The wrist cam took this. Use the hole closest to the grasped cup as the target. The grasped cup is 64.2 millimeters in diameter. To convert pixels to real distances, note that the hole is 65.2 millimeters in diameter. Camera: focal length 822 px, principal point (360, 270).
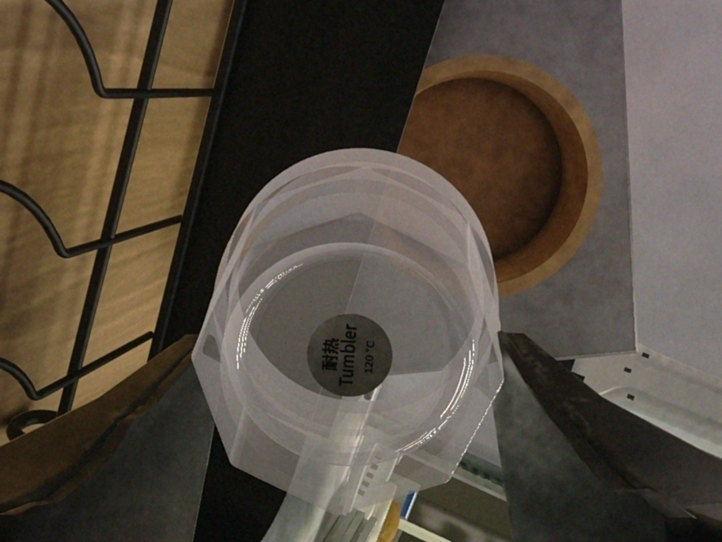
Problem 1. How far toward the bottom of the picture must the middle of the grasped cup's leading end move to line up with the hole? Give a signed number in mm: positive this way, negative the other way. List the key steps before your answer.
Leading end at (359, 284), hole at (480, 180)
Gap along the axis ≈ 59.8 mm
Pushed straight in, it lands at (365, 248)
Its miss has a component of 68.5 px toward the bottom of the picture
Scale that way ≈ 3.24 px/mm
Offset = 68.5 / 3.24 = 21.1 mm
Final answer: -21.1

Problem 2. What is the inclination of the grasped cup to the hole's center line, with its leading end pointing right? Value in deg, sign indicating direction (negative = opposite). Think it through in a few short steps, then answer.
Leading end at (359, 284)
50 mm back along its center line: (352, 333)
If it were straight, that would be at (349, 336)
The difference has a component of 2.9 px right
At about 5.57 px/mm, that's 2.9 / 5.57 = 0.5 mm
Its back end leans asin(0.5 / 50) = 1° that way, so its leading end points left
Final answer: -1

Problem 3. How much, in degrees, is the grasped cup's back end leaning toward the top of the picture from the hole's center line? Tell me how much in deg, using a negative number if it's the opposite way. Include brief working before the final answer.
Leading end at (359, 284)
50 mm back along its center line: (352, 333)
If it were straight, that would be at (349, 336)
The difference has a component of 2.9 px toward the top of the picture
At about 5.43 px/mm, that's 2.9 / 5.43 = 0.5 mm
Its back end leans asin(0.5 / 50) = 1° that way, so its leading end points toward the bottom of the picture
Final answer: 1

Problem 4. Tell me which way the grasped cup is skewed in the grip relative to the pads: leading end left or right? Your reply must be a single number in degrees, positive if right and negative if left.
1

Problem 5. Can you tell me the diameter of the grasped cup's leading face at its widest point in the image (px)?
268

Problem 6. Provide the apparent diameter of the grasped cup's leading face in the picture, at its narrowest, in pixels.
263

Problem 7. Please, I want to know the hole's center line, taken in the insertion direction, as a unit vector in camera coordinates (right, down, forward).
[0.03, -0.17, 0.98]

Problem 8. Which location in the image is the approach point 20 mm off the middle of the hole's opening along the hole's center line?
(488, 184)
